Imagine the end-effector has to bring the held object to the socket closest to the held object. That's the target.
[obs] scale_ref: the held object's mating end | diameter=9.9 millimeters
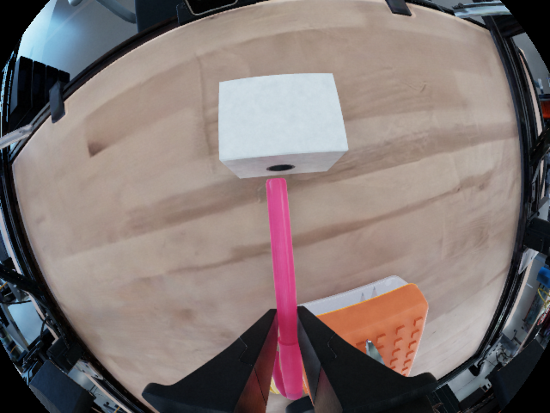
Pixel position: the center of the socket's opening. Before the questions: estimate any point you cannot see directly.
(280, 168)
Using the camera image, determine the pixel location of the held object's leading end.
(275, 179)
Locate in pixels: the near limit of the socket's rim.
(280, 165)
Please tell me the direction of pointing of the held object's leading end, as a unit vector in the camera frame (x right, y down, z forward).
[-0.09, -1.00, -0.02]
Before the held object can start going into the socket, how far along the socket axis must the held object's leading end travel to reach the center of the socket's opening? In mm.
7 mm
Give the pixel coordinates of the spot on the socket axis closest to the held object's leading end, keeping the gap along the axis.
(281, 180)
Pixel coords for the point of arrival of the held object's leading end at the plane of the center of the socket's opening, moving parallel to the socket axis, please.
(274, 165)
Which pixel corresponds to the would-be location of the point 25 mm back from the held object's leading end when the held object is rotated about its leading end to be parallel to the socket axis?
(280, 232)
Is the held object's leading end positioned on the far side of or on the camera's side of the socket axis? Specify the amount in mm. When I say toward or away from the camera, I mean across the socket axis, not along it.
Can't tell exactly from this view: somewhere between 9 mm to the camera's side and 1 mm to the far side. I'd look again from closer, or from another side.
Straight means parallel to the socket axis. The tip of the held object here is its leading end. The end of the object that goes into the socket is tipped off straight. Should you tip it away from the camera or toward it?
away
